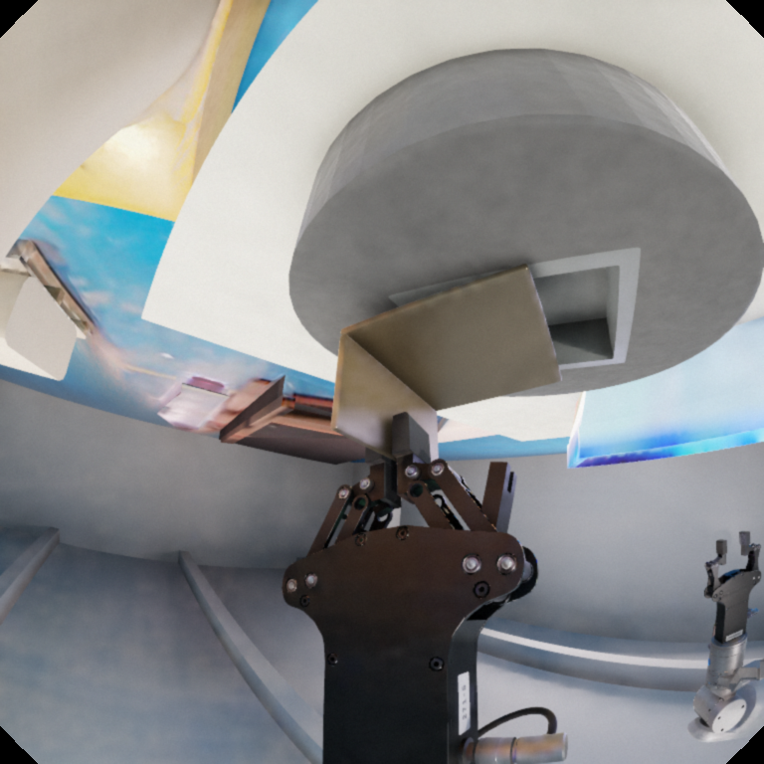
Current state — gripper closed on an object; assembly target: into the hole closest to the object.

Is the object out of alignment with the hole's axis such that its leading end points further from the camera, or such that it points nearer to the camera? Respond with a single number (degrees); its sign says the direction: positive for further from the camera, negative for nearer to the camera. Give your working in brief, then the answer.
If it were straight, the object would be seen about 68° from end-on
It's seen about 57° from end-on
Its rear end leans 68 - 57 = 11° nearer to the camera, so its leading end points further from the camera
So: 11
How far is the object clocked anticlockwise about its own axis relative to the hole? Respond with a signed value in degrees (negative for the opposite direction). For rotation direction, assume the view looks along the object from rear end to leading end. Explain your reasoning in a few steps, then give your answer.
Across its leading end, its midline runs from [394, 375] to [549, 331]
Matched to the hole, that would run from [394, 375] to [549, 331]
So it's rolled about 0°
So: 0
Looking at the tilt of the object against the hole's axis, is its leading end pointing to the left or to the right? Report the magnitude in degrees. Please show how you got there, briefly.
Leading end at [467, 354]
30 mm back along its center line: [474, 422]
If it were straight, that would be at [466, 426]
The difference has a component of 8.9 px to the right
At about 2.59 px/mm, that's 8.9 / 2.59 = 3.4 mm
Its rear end leans asin(3.4 / 30) = 7° that way, so its leading end points to the left
So: Left, 7°
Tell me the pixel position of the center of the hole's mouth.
[534, 333]
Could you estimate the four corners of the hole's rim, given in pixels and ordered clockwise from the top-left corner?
[414, 302], [619, 264], [613, 358], [482, 373]
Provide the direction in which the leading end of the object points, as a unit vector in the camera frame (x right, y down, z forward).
[0.03, -0.88, 0.48]
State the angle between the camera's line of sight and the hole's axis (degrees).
65°
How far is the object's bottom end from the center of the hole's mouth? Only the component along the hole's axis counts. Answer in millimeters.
11.3 mm
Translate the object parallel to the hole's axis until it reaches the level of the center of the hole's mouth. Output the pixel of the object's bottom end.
[467, 329]
